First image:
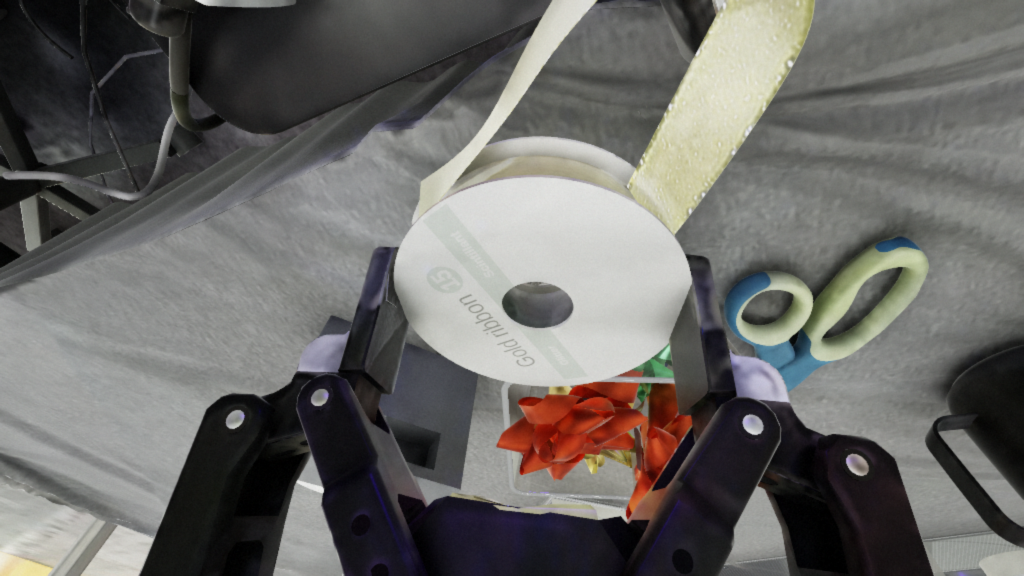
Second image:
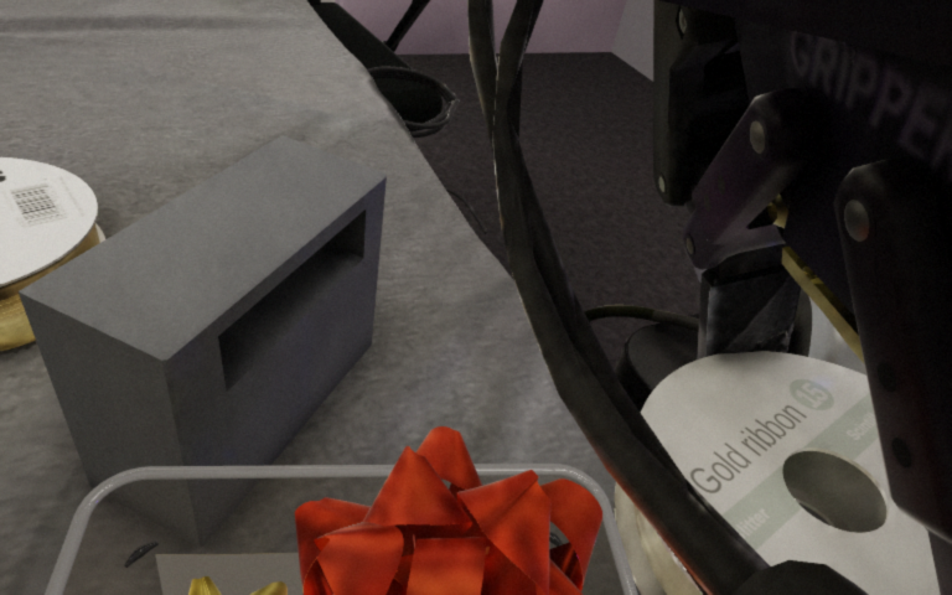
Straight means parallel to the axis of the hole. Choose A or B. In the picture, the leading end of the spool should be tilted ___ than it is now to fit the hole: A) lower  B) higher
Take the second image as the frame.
B
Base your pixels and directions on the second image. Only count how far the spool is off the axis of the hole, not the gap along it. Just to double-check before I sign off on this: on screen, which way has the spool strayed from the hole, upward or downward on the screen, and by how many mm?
Downward, 9.7 mm
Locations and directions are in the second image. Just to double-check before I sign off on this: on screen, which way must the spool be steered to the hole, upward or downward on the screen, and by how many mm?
Upward, 9.7 mm
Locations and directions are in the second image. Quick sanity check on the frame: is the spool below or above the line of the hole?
Below
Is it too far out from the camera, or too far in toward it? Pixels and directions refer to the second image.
Too far in toward the camera, 25.1 mm.
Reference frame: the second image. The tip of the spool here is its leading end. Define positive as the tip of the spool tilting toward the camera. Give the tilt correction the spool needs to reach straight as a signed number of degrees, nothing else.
-3
